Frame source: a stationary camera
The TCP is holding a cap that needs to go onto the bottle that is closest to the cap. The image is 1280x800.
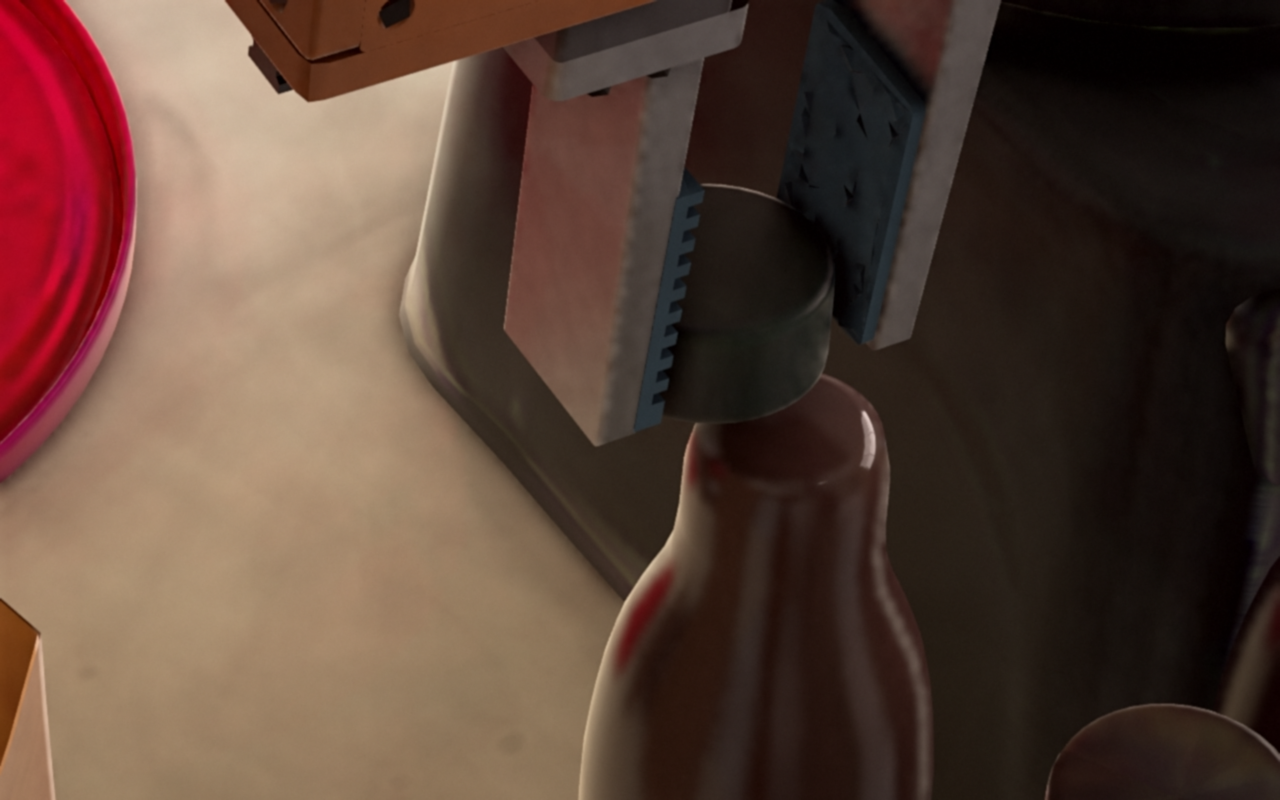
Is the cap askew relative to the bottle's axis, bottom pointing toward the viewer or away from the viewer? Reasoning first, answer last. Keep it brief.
Bottom at (705, 347)
10 mm back along its center line: (710, 286)
If it were straight, that would be at (710, 291)
The difference has a component of 4.8 px away from the viewer
At about 5.44 px/mm, that's 4.8 / 5.44 = 0.9 mm
Its tail end leans asin(0.9 / 10) = 5° that way, so its bottom points toward the viewer
Final answer: Toward
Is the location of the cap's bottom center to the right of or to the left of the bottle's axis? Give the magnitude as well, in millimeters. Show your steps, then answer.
Bottom at (705, 347), bottle at (791, 423)
Gap along the axis ≈ 13.5 mm
Pushed straight on, it lands at (699, 420)
Its miss has a component of 91.4 px to the left
Scale that way ≈ 7.63 px/mm
Offset = 91.4 / 7.63 = 12.0 mm
Final answer: 12.0 mm left
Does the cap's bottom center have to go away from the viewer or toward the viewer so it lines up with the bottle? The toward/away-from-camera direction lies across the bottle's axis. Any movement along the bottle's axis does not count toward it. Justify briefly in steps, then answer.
Bottom at (705, 347), bottle at (791, 423)
Gap along the axis ≈ 13.5 mm
Pushed straight on, it lands at (699, 420)
Its miss has a component of 5.2 px toward the viewer
Scale that way ≈ 5.44 px/mm
Offset = 5.2 / 5.44 = 1.0 mm
Final answer: Away
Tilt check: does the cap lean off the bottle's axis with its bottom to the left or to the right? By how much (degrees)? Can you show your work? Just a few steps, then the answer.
Bottom at (705, 347)
10 mm back along its center line: (710, 286)
If it were straight, that would be at (710, 291)
The difference has a component of 0.6 px to the left
At about 7.84 px/mm, that's 0.6 / 7.84 = 0.1 mm
Its tail end leans asin(0.1 / 10) = 1° that way, so its bottom points to the right
Final answer: 1° right
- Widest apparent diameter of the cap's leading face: 245 px
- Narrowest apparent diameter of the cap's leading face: 155 px
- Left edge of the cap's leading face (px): (583, 336)
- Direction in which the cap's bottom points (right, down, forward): [-0.05, 0.76, 0.65]
